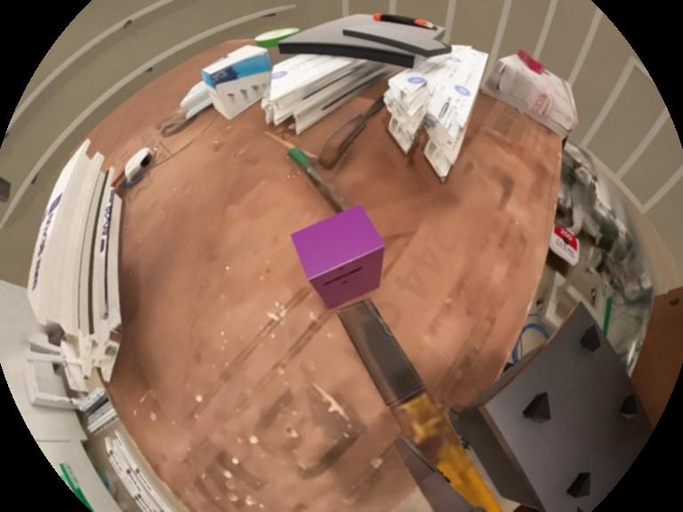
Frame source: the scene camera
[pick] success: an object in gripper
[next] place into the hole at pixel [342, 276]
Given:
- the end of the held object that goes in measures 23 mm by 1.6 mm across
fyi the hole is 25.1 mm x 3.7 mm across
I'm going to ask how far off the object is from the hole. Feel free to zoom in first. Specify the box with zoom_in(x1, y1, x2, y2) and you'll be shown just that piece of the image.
zoom_in(280, 240, 480, 440)
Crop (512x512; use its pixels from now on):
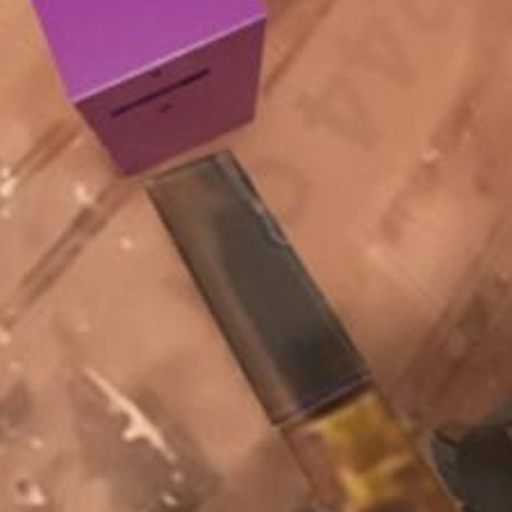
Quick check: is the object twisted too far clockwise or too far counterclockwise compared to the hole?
clockwise
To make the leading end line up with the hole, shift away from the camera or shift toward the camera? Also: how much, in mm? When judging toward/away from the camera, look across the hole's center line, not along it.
Toward, 8.3 mm
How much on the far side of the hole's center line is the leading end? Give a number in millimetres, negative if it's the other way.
8.3
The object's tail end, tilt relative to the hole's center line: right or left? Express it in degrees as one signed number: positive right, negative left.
4
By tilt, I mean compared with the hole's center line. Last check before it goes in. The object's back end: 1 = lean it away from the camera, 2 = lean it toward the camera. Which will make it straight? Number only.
1
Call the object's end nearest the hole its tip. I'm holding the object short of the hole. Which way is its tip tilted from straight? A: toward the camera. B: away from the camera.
B
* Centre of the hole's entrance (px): (160, 92)
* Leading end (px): (186, 164)
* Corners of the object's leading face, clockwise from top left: (142, 178), (228, 147), (227, 150), (142, 182)
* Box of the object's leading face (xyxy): [142, 147, 228, 182]
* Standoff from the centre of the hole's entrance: 16.0 mm
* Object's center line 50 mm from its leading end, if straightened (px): (278, 358)
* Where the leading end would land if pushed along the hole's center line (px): (159, 106)
